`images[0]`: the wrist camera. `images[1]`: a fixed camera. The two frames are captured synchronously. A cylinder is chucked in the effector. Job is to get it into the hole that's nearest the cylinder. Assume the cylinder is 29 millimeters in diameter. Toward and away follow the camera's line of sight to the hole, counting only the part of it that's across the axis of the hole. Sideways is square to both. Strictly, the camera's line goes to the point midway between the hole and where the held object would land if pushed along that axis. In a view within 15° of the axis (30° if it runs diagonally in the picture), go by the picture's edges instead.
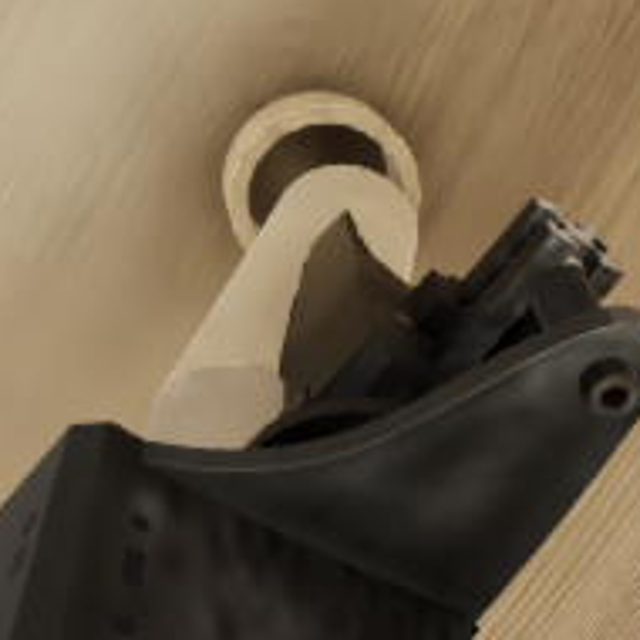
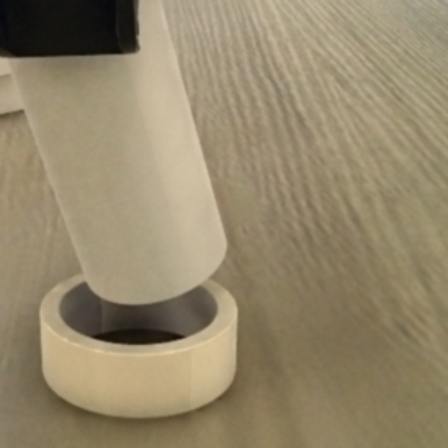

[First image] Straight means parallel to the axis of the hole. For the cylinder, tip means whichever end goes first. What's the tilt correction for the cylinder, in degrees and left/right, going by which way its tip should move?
16° left
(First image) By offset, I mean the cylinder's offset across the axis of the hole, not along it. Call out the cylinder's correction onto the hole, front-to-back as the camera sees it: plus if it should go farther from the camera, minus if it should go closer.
-4.3 mm
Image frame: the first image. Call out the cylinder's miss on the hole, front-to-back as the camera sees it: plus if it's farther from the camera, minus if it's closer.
+4.3 mm
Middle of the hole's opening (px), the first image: (326, 198)
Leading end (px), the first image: (345, 232)
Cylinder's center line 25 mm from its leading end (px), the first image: (327, 277)
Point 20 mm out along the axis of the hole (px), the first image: (343, 227)
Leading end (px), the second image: (155, 259)
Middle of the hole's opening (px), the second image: (137, 305)
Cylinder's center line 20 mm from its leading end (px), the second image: (129, 176)
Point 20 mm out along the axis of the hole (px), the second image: (136, 216)
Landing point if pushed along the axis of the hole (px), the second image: (155, 310)
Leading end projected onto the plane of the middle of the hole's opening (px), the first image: (335, 215)
